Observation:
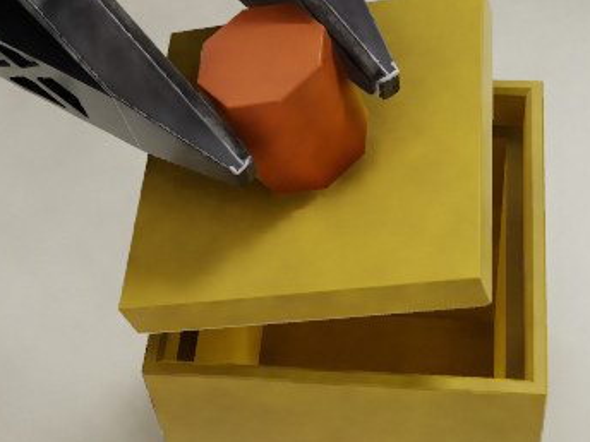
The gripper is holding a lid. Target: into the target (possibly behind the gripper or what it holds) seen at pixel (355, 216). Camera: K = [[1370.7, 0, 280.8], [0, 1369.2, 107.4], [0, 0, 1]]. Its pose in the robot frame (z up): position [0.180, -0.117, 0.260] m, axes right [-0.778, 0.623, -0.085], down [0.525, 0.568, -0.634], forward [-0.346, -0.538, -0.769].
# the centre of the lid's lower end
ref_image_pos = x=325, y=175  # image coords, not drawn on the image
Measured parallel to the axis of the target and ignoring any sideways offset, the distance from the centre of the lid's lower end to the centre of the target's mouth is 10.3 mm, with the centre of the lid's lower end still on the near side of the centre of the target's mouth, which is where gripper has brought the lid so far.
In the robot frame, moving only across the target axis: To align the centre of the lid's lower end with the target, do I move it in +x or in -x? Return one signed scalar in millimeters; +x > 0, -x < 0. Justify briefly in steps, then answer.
Move right ≈ 3.5 mm, along [-0.81, 0.59, 0.00]
Move away from the camera ≈ 0.1 mm, along [-0.59, -0.81, 0.00]
x: 3.5 × -0.81 + 0.1 × -0.59 = -2.9 mm
Final answer: -2.9

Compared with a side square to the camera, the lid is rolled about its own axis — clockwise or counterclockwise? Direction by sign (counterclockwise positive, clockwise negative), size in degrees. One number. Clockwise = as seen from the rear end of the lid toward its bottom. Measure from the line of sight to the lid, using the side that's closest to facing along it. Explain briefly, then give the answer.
Across its bottom, its midline runs from x=170, y=193 to x=493, y=155
Square to the camera, that would run from x=175, y=255 to x=475, y=94
So it's rolled about 27° clockwise
Final answer: -27

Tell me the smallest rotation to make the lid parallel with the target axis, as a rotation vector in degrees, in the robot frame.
[-9, -11, 0]

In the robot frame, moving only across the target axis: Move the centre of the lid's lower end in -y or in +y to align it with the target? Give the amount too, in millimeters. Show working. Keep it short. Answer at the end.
Move right ≈ 3.5 mm, along [-0.81, 0.59, 0.00]
Move away from the camera ≈ 0.1 mm, along [-0.59, -0.81, 0.00]
y: 3.5 × 0.59 + 0.1 × -0.81 = 2.0 mm
Final answer: +y, 2.0 mm

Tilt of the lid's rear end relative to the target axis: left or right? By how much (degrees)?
left, 14°

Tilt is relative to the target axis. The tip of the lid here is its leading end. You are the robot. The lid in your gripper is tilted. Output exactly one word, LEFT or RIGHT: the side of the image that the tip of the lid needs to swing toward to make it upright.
LEFT

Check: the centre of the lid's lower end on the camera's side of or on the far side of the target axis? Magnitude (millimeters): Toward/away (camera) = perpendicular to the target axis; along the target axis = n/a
camera's side, 0.1 mm

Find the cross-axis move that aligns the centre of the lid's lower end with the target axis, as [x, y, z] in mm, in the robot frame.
[-2.9, 2.0, 0.0]

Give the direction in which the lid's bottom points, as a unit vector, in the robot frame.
[-0.19, 0.15, -0.97]
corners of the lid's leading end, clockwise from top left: x=192, y=67, x=494, y=22, x=493, y=311, x=144, y=339
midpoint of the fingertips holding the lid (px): x=319, y=130
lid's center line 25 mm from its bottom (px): x=262, y=58
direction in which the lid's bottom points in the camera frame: [0.33, 0.60, 0.73]
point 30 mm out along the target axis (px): x=344, y=75
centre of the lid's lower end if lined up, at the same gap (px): x=352, y=172
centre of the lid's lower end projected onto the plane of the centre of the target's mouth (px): x=330, y=219
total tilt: 14°
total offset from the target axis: 3.5 mm
